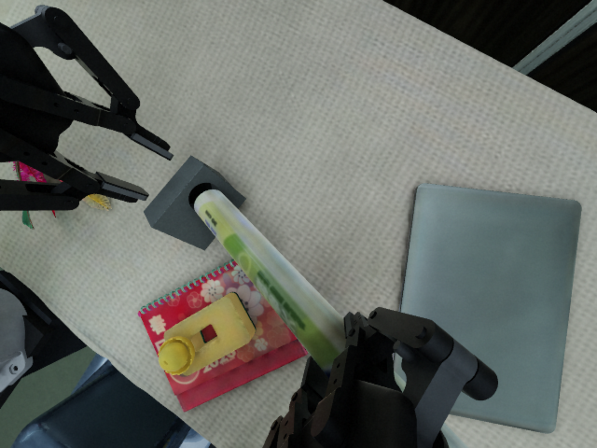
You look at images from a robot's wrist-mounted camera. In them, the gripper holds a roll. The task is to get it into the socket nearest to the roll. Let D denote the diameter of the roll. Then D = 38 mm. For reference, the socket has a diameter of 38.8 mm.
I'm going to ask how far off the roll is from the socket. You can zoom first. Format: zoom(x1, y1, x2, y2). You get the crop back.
zoom(150, 120, 270, 240)
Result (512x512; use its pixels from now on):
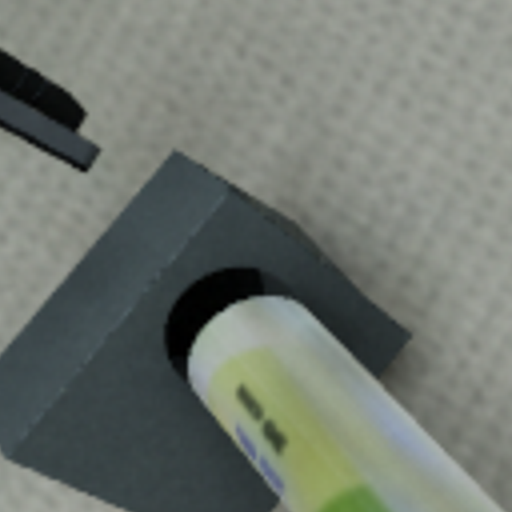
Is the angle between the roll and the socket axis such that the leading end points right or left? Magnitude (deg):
2.9° left
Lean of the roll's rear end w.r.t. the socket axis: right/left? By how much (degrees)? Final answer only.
2.9° right
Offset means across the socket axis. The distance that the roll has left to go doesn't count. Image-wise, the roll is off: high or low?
Low
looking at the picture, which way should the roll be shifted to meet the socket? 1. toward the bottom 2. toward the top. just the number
2
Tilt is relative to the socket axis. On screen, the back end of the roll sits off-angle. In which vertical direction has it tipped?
Down
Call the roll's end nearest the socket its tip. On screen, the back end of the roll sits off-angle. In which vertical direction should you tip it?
Up
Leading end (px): (253, 351)
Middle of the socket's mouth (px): (238, 333)
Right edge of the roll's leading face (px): (314, 330)
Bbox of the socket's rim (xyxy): [164, 267, 304, 396]
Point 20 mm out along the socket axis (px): (266, 359)
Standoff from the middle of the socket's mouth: 4.3 mm
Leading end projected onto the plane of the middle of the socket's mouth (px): (247, 346)
